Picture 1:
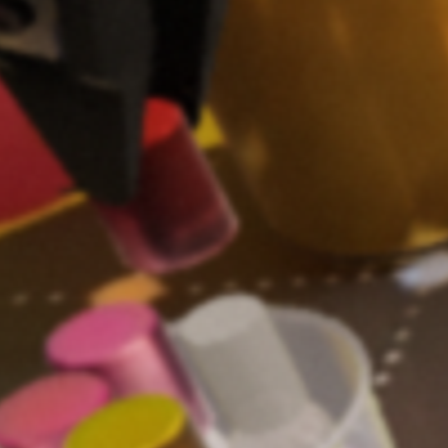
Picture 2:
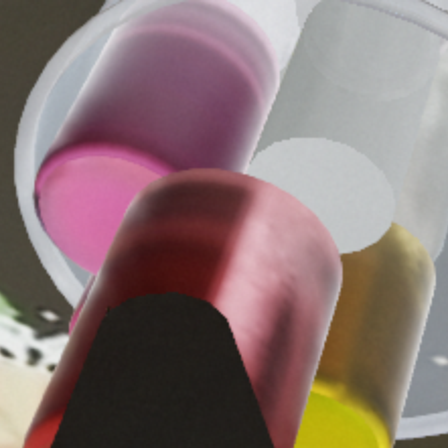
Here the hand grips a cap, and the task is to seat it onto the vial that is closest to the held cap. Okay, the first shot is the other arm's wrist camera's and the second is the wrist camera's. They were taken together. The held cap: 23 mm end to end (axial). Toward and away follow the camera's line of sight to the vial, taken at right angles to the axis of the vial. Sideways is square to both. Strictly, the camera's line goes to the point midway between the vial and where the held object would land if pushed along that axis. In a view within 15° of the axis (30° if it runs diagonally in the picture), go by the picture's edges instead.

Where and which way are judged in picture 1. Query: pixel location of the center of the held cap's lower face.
(181, 240)
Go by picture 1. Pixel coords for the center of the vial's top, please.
(221, 318)
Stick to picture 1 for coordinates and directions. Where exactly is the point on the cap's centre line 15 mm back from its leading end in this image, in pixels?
(142, 167)
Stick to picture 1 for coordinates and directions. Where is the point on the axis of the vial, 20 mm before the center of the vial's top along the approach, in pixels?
(171, 224)
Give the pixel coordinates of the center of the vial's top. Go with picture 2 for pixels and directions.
(318, 197)
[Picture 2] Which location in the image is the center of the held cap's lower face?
(230, 256)
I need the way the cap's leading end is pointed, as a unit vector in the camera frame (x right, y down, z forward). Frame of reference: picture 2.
[0.30, -0.73, 0.62]
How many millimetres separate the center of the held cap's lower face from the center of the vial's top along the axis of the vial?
13.1 mm
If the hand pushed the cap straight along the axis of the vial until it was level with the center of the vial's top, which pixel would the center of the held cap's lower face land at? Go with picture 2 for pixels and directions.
(273, 144)
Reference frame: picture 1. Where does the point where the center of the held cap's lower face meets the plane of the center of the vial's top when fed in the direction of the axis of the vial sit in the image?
(212, 300)
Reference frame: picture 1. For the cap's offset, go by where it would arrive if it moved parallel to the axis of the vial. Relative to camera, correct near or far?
Near
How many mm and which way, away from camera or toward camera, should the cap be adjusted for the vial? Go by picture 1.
6.1 mm toward the camera.
